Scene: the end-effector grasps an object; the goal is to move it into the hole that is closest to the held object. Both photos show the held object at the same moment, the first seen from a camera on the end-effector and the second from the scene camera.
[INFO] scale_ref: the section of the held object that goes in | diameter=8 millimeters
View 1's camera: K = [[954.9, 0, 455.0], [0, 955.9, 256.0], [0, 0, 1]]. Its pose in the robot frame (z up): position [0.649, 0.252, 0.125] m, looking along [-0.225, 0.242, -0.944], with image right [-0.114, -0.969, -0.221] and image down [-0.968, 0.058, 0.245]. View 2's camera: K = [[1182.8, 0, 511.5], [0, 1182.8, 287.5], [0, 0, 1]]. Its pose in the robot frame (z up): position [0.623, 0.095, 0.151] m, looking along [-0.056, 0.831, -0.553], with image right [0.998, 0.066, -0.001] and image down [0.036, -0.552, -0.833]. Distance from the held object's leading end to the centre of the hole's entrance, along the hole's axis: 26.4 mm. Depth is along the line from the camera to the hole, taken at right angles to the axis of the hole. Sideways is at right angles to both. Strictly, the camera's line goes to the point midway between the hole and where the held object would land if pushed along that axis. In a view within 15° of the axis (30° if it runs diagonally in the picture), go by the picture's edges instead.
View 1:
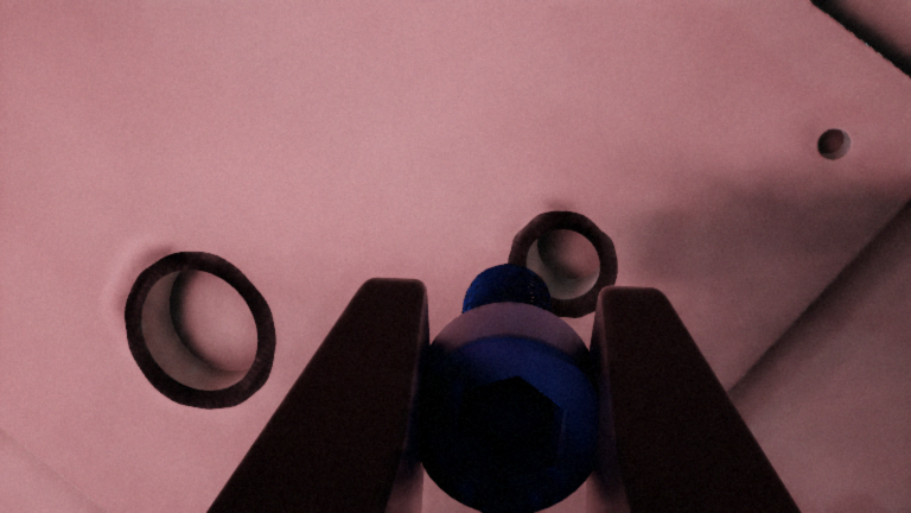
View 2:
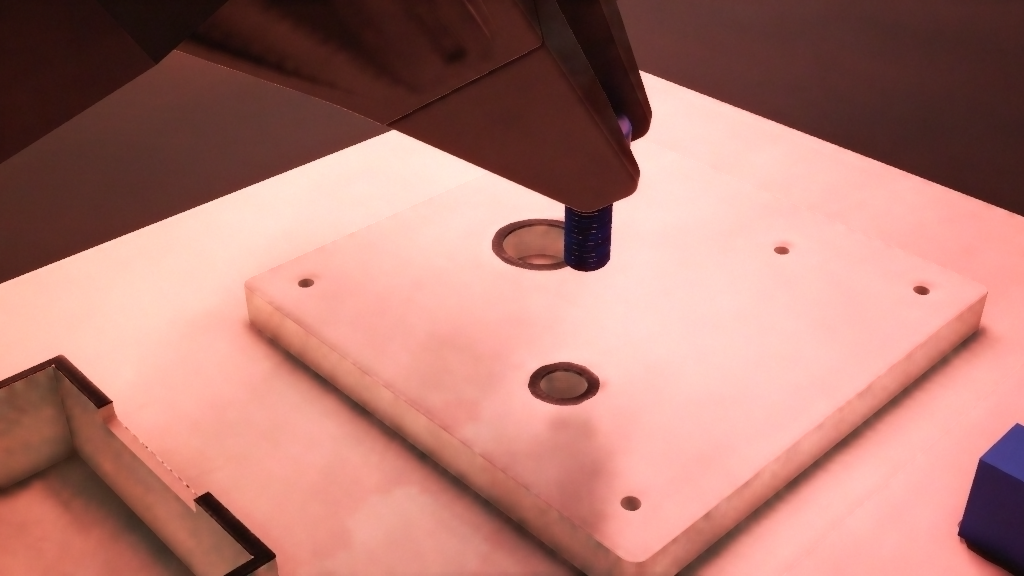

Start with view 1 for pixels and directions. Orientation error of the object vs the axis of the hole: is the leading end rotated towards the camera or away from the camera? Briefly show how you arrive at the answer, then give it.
Leading end at [507, 304]
20 mm back along its center line: [507, 384]
If it were straight, that would be at [460, 385]
The difference has a component of 21.0 px towards the camera
At about 12.68 px/mm, that's 21.0 / 12.68 = 1.7 mm
Its tail end leans asin(1.7 / 20) = 5° that way, so its leading end points away from the camera
Answer: away
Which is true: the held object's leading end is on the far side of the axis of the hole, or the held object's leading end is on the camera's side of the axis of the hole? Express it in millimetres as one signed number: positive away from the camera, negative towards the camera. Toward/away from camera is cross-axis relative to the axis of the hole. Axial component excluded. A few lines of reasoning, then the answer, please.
View 1: leading end at [507, 304], hole at [562, 265]
View 2: leading end at [586, 257], hole at [563, 383]
Let g be the gap along the axis, d the offset away from view 1's camera, and s the offset to the right in view 1
s ≈ -3.2 mm
In view 1 it looks 5.3 mm out along the axis: 0.28 g + 0.96 d + 0.05 s = 5.3
In view 2 it looks 21.8 mm out along the axis: 0.79 g + 0.33 d - 0.52 s = 21.8
Solving: g = 26.3 mm, d = -2.0 mm
Answer: -2.0
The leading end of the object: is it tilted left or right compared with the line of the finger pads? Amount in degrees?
0°
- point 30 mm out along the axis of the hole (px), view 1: [523, 351]
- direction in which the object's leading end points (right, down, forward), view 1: [0.05, -0.24, 0.97]
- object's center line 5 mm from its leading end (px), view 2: [587, 235]
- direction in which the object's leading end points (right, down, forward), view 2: [0.02, 0.73, 0.69]
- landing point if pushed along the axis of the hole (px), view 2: [582, 378]
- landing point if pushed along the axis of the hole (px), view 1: [545, 239]
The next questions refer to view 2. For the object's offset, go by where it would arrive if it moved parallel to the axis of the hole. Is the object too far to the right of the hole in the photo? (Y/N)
Y
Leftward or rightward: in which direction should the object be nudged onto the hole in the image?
Leftward
